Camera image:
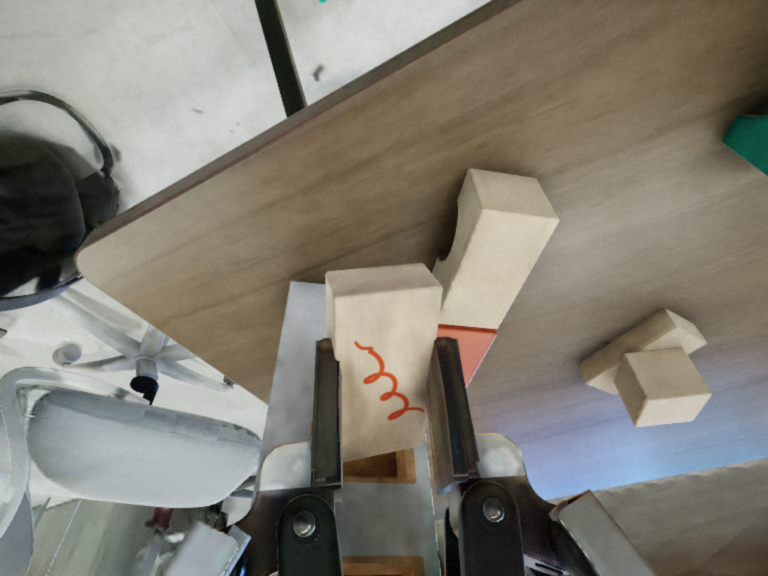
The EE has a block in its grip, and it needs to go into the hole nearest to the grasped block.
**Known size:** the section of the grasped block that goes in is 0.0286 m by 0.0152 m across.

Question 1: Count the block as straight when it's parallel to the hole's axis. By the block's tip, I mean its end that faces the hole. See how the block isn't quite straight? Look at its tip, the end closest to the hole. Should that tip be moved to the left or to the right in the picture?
Left

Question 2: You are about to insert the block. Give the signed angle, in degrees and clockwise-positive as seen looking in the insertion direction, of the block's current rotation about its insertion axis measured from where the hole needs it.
-12°

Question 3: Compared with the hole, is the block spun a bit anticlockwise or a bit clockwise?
anticlockwise

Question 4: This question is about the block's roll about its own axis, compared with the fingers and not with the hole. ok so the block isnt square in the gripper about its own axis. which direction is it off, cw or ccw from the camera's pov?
ccw

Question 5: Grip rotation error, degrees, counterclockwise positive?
+11°

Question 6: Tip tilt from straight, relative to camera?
13° toward the camera.

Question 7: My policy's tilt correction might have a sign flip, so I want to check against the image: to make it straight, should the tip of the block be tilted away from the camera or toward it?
The tip should be tilted away from the camera.

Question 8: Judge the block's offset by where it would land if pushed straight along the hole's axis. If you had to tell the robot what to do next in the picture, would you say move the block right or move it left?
I'd say move it left.
